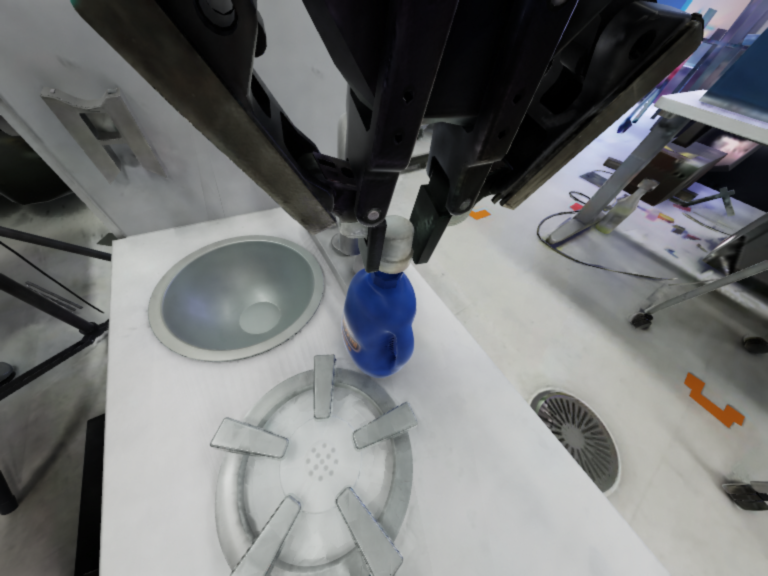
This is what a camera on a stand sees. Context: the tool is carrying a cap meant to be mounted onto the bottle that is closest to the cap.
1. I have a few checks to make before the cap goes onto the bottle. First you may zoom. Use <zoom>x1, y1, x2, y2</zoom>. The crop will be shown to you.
<zoom>340, 200, 440, 300</zoom>
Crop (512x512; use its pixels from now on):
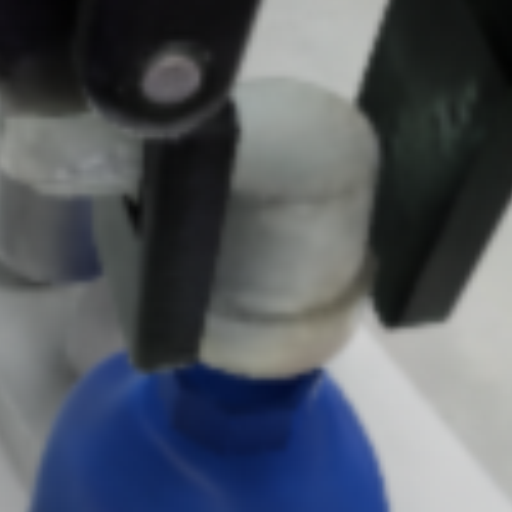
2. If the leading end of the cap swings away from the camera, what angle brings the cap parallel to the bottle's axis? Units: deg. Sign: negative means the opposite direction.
-4
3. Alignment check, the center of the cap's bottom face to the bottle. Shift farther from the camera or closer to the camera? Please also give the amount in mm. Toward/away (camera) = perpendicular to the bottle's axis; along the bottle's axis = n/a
Farther, 0.6 mm
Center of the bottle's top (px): [243, 353]
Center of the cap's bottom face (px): [255, 294]
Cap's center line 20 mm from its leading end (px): [283, 163]
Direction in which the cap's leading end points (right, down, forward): [-0.12, 0.55, 0.82]
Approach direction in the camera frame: [-0.13, 0.61, 0.78]
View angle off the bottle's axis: 43 deg
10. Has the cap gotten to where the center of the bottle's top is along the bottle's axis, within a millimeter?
No
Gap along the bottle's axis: 10.8 mm
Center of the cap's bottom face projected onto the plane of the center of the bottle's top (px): [241, 357]
